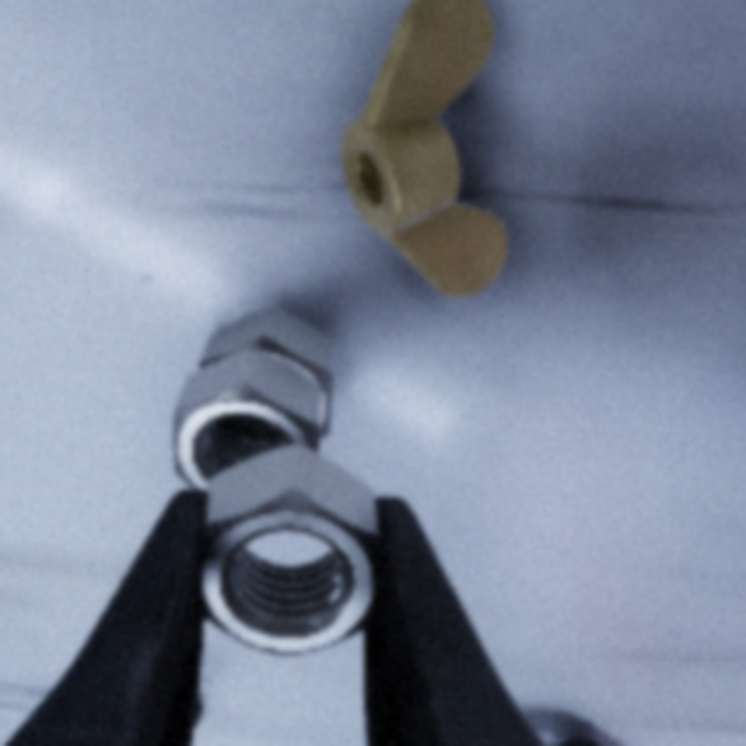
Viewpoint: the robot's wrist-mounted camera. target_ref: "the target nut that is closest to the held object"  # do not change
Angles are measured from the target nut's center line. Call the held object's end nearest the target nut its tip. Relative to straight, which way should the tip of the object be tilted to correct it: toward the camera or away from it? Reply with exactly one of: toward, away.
toward
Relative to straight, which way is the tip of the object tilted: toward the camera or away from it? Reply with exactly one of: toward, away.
away
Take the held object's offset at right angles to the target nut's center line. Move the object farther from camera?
Yes
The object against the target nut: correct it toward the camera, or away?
away
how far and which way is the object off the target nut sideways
9 mm right
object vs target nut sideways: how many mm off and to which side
9 mm, right
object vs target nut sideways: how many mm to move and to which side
9 mm, left
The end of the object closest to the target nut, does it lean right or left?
It leans left.
